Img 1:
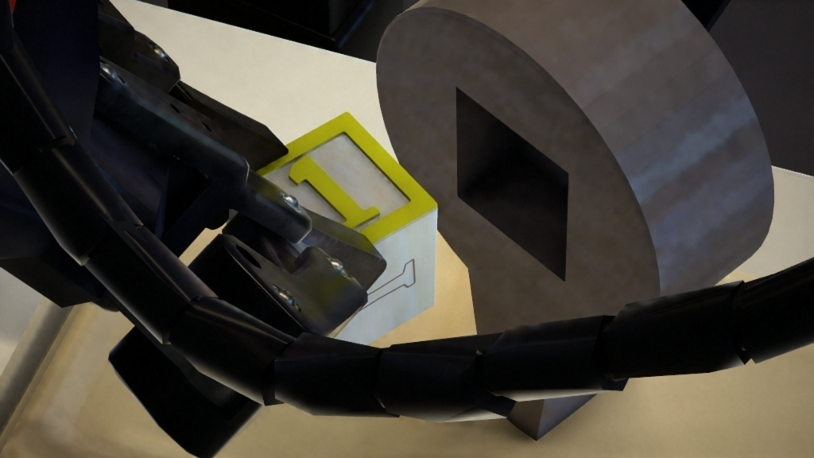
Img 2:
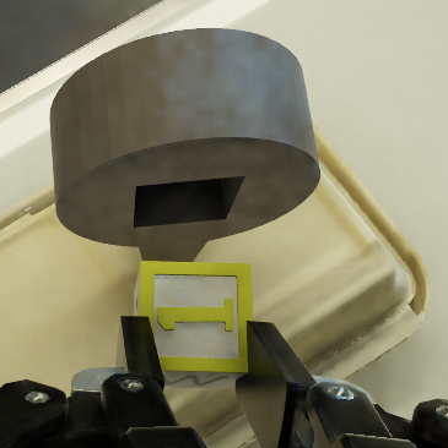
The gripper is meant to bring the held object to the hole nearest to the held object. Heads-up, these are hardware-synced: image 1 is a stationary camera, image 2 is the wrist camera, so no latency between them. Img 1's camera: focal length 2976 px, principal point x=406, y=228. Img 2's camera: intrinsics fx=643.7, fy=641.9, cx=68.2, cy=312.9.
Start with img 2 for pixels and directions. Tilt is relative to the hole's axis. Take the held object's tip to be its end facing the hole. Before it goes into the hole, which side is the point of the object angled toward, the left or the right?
It's angled toward the right.
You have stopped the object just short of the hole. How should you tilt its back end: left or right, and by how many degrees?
Right, 6°
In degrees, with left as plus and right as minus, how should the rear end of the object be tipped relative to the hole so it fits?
-6°
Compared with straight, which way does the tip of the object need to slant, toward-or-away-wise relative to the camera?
Toward the camera
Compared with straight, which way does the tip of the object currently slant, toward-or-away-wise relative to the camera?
Away from the camera
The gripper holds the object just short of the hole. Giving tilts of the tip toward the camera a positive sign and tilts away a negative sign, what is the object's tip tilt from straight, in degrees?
-2°
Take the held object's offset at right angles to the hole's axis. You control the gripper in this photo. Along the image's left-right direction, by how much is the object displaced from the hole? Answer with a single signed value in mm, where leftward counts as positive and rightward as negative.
+2 mm
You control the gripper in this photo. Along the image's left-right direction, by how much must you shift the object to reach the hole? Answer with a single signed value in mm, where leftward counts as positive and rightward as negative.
-2 mm
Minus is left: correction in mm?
2 mm
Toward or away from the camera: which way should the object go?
Away from the camera
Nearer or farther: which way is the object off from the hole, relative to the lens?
Nearer
